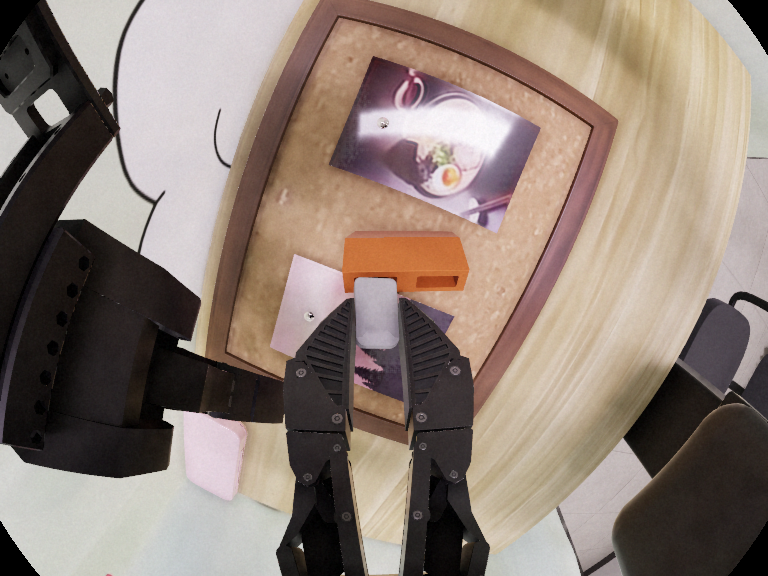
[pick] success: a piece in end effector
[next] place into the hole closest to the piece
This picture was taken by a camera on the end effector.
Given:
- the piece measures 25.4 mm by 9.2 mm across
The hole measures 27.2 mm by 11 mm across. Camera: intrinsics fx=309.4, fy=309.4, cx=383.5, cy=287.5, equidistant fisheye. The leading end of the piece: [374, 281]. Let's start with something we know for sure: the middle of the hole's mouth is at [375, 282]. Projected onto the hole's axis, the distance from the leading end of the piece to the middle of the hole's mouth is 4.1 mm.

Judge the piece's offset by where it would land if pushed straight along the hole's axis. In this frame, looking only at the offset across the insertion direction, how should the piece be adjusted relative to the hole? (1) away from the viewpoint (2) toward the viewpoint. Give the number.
1
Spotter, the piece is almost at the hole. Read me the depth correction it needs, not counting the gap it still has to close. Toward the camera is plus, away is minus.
-6 mm
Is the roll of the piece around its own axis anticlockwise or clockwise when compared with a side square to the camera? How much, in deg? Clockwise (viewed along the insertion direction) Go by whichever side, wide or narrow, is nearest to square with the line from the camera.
9° clockwise
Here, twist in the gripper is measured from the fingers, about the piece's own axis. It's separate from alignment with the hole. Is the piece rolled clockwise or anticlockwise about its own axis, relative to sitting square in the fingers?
Clockwise
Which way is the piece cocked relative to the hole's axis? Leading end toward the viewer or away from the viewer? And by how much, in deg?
8° toward
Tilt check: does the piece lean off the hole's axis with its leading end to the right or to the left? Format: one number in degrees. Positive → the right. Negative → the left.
-1
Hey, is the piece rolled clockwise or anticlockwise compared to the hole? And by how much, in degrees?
8° clockwise
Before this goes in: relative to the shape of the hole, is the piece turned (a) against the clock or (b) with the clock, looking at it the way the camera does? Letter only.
b
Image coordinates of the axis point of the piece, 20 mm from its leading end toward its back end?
[376, 309]
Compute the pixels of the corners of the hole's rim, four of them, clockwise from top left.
[353, 277], [397, 276], [396, 288], [354, 289]
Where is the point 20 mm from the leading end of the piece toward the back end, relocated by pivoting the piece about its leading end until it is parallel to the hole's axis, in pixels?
[375, 307]
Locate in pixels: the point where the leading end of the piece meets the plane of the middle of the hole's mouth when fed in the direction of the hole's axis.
[374, 276]
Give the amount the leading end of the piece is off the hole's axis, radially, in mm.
6
